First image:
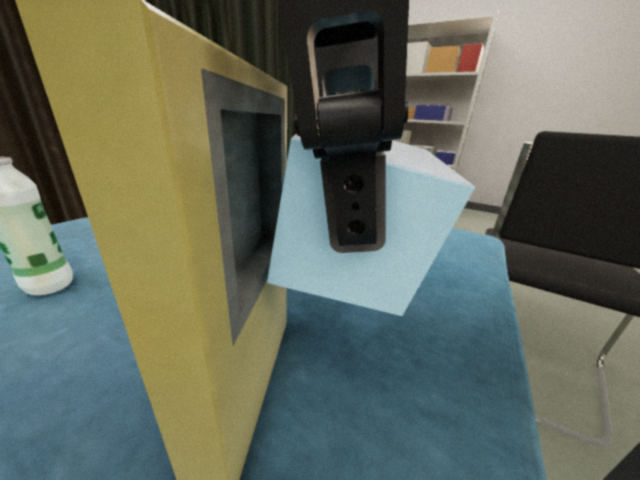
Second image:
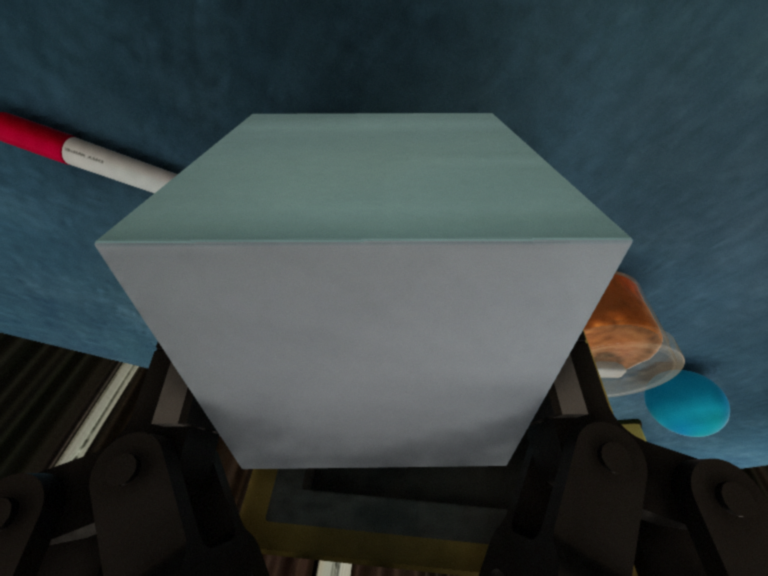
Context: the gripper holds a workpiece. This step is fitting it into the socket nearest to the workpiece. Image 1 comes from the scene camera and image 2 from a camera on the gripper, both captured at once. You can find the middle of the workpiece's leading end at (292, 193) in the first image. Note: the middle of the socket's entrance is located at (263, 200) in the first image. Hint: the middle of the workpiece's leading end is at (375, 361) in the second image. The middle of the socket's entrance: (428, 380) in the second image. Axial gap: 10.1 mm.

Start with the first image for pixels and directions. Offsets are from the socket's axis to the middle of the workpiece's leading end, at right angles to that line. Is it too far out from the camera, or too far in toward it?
Too far out from the camera, 19 mm.

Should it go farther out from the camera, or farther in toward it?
Farther in toward the camera, 19 mm.

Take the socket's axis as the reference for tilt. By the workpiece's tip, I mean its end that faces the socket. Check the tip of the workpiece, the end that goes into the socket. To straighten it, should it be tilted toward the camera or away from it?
Away from it

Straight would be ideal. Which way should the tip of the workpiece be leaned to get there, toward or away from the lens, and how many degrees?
Away from the lens, 4°

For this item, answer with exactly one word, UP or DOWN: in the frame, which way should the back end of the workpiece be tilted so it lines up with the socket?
UP

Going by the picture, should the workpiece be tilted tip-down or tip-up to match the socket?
tip-down

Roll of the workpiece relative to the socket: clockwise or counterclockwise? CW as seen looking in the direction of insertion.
Counterclockwise
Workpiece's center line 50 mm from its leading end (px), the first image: (381, 216)
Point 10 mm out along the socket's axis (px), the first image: (284, 202)
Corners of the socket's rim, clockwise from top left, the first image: (220, 108), (281, 115), (281, 239), (239, 315)
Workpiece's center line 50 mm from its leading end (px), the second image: (372, 234)
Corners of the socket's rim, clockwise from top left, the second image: (342, 293), (516, 305), (560, 514), (301, 489)
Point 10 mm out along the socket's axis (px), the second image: (431, 368)
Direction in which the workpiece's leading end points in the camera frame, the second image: [0.00, 0.77, 0.64]
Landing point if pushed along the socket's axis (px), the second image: (376, 374)
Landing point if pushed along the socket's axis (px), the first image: (273, 192)

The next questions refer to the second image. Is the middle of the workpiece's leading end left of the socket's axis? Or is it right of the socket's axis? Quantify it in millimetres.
Left, 19 mm
